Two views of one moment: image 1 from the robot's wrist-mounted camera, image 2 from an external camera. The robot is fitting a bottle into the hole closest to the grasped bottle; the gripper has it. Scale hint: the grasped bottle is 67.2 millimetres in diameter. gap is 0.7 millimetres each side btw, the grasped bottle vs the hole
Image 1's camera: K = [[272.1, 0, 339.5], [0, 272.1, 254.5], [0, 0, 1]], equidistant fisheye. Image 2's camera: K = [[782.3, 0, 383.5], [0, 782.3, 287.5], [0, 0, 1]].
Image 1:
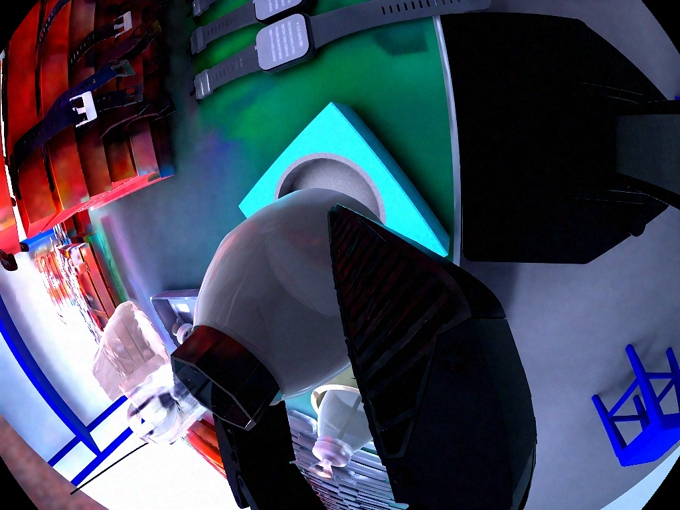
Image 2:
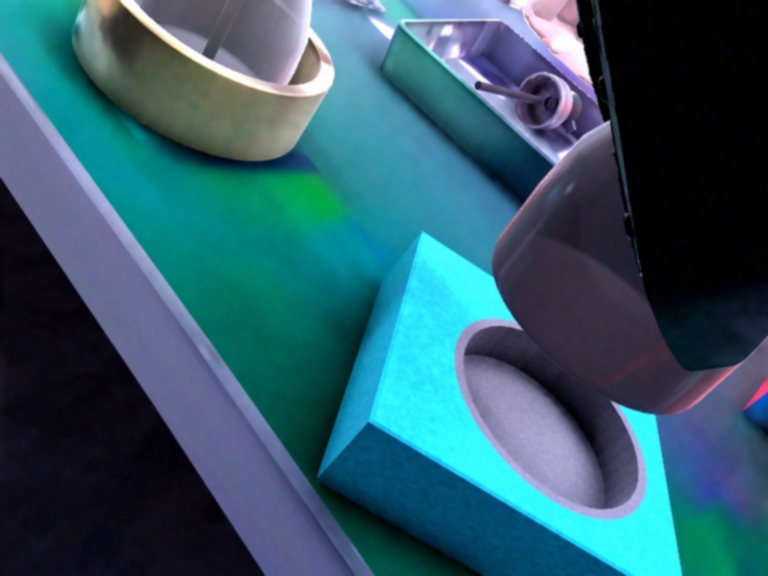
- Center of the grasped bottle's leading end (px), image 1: [326, 258]
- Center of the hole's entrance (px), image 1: [324, 215]
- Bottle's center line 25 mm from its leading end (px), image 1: [300, 288]
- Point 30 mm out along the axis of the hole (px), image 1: [298, 231]
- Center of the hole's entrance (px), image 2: [552, 410]
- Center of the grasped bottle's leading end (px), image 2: [592, 319]
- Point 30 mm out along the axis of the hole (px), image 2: [618, 351]
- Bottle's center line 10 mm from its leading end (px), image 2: [615, 293]
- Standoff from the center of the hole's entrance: 39.9 mm
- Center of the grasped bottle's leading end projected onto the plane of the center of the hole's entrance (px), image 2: [503, 404]
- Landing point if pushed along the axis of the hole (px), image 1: [356, 230]

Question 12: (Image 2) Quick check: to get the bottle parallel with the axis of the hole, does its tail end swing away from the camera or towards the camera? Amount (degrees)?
2° away

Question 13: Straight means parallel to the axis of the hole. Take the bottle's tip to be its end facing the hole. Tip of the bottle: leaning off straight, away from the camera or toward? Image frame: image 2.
Away

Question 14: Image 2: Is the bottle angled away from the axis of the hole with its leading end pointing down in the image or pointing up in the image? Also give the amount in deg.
3° down

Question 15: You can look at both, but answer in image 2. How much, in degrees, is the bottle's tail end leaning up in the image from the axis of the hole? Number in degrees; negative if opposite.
3

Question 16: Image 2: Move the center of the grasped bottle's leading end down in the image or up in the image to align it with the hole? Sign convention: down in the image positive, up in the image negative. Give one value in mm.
11.4

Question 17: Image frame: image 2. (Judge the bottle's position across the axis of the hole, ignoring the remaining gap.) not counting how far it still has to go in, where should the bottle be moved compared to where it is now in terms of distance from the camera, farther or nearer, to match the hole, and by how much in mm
farther, 18.5 mm

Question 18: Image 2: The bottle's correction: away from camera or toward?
Away from the camera.

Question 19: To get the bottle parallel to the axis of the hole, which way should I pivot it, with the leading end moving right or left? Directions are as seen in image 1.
Right
